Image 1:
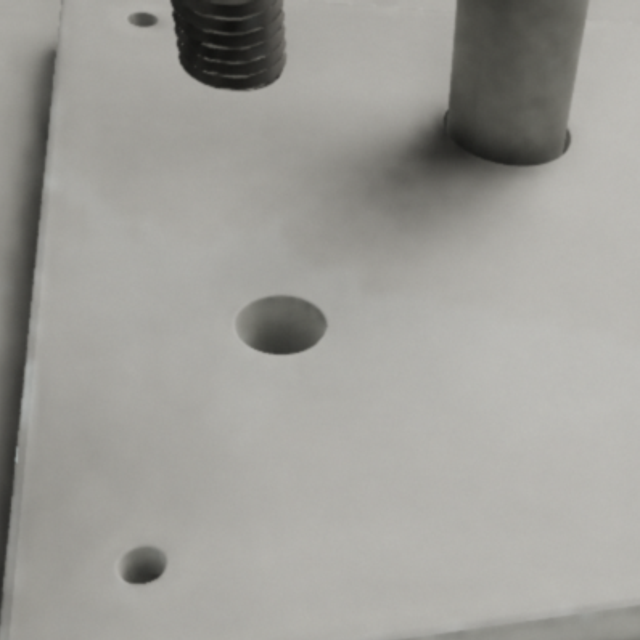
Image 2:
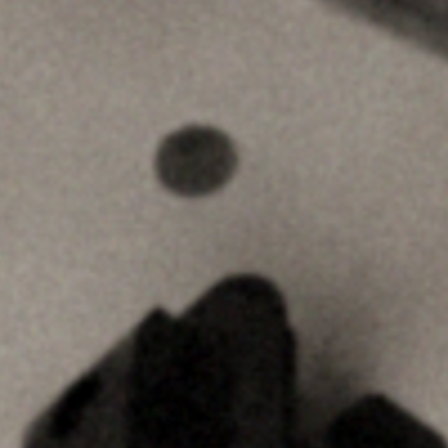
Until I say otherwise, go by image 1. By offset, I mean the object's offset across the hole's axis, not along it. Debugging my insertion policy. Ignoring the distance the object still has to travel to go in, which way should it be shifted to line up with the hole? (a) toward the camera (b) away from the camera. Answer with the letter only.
b
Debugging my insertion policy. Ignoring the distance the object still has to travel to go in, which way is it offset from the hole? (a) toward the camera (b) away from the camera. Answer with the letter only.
a
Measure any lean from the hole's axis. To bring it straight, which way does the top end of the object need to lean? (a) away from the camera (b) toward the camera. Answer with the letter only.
a
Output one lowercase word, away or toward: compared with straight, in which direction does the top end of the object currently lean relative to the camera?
toward
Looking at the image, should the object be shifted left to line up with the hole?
No
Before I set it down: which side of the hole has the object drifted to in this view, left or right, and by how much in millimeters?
Left, 2.3 millimeters
